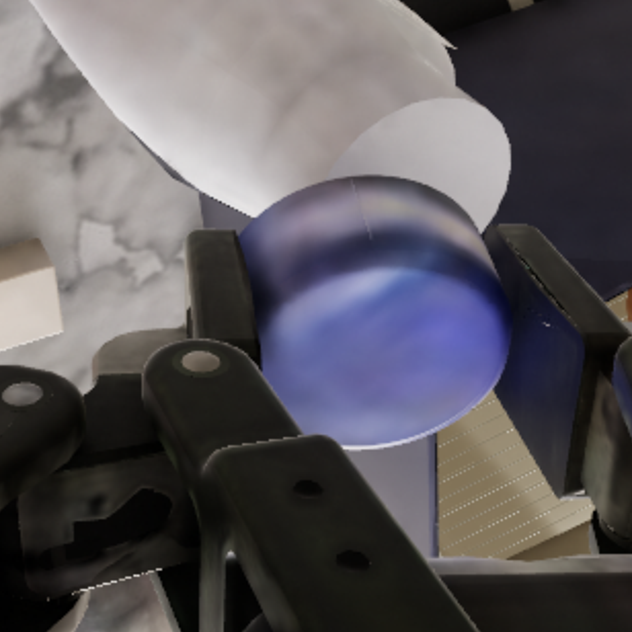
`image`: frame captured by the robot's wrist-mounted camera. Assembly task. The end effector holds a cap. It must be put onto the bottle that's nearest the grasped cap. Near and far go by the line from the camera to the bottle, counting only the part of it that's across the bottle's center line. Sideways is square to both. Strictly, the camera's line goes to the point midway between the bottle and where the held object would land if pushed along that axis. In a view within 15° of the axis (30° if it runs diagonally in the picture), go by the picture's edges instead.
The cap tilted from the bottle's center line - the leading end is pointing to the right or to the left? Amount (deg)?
right, 19 degrees
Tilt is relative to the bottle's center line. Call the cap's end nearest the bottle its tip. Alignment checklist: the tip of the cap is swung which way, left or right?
right
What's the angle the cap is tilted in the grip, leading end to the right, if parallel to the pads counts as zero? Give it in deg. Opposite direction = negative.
0
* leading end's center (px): [350, 280]
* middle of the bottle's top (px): [411, 202]
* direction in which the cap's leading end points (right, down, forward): [-0.01, -0.62, 0.79]
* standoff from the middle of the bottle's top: 11.3 mm
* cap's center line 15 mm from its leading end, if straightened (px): [406, 342]
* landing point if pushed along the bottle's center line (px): [313, 238]
